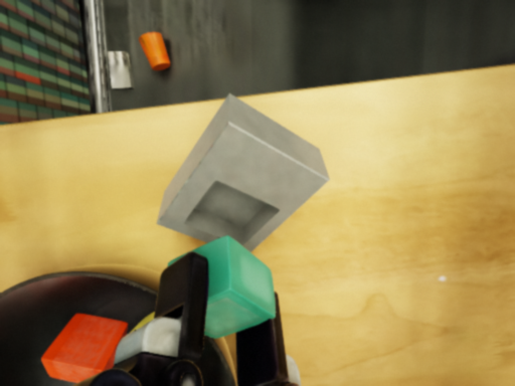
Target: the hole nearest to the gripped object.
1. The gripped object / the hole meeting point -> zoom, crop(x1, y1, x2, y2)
crop(80, 110, 330, 360)
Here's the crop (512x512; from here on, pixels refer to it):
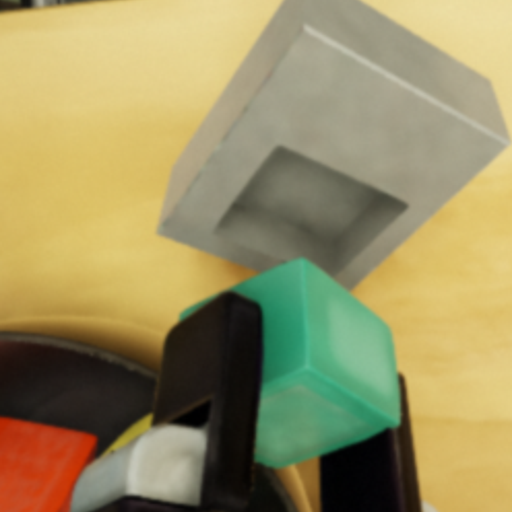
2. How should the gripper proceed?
Tilt the gripped object's back end 3 degrees closer to the camera, pivoting on its leading end. Twist it 23 degrees counterclockwise, as seen from its back end. Move the gripped object 4.1 mm right and 2.0 mm farther from the camera. Then guide it straight in.
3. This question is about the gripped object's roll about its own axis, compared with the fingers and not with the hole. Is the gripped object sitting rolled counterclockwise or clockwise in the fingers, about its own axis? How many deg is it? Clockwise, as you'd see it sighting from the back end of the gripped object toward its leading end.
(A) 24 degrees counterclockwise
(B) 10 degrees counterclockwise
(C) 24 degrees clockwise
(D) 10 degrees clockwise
D
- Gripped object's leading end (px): (288, 318)
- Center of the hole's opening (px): (308, 218)
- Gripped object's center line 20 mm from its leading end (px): (287, 406)
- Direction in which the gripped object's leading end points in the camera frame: [-0.07, -0.71, 0.70]
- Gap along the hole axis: 32.2 mm
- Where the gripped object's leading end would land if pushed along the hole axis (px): (292, 213)
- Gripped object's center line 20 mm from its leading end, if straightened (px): (284, 404)
